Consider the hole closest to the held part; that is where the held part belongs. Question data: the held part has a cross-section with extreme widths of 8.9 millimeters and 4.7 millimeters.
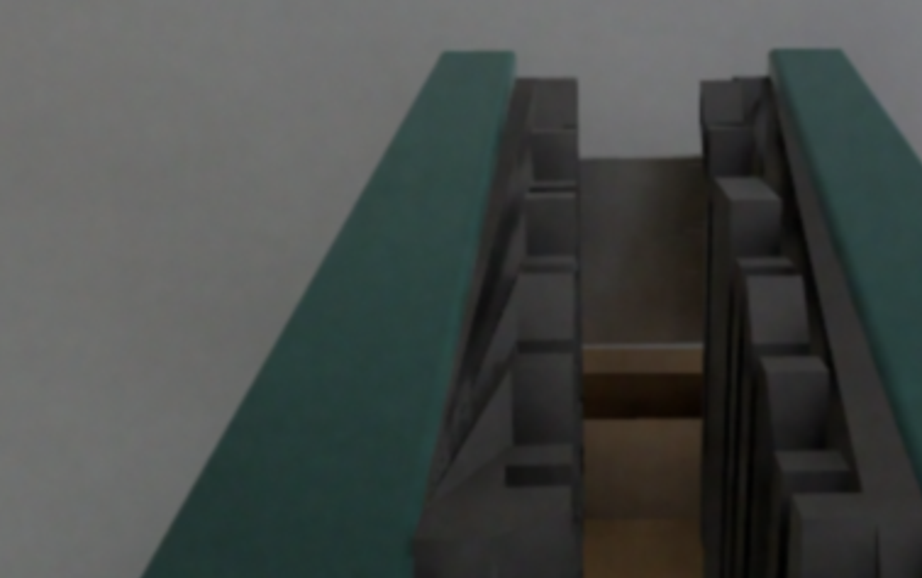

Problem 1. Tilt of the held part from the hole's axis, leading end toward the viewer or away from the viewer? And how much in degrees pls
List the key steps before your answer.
If it were straight, the held part would be seen about 60° from end-on
It's seen about 51° from end-on
Its rear end leans 60 - 51 = 9° toward the viewer, so its leading end points away from the viewer
Answer: Away, 9°

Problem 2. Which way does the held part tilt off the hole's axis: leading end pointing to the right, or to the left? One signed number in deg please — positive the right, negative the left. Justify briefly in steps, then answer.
Leading end at (634, 320)
10 mm back along its center line: (634, 187)
If it were straight, that would be at (636, 174)
The difference has a component of 1.4 px to the left
At about 16.97 px/mm, that's 1.4 / 16.97 = 0.1 mm
Its rear end leans asin(0.1 / 10) = 1° that way, so its leading end points to the right
Answer: 1

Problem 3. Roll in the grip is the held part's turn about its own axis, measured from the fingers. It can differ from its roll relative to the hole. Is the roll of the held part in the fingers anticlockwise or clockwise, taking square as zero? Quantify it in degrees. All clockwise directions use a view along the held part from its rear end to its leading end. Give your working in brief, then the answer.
Across its leading end, its midline runs from (563, 321) to (704, 319)
Square in the fingers, that would run from (563, 320) to (705, 319)
So it's rolled about 1° anticlockwise
Answer: Anticlockwise, 1°

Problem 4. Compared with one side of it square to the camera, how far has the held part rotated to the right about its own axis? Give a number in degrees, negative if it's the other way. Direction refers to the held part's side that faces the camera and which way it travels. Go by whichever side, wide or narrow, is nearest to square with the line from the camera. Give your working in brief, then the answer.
Across its leading end, its midline runs from (563, 321) to (704, 319)
Square to the camera, that would run from (563, 320) to (705, 320)
So it's rolled about 2° to the right
Answer: 2

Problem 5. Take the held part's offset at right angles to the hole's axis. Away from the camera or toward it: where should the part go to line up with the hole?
Away from it

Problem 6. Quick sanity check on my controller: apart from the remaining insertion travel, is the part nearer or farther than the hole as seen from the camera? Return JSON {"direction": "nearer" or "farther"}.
{"direction": "nearer"}

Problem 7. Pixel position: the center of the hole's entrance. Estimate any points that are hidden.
(634, 395)

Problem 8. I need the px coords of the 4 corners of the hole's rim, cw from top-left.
(561, 373), (705, 372), (711, 418), (559, 419)

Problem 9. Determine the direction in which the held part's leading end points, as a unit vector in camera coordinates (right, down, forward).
[0.00, 0.79, 0.61]

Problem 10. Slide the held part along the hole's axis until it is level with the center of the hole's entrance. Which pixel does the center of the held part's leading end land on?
(632, 414)
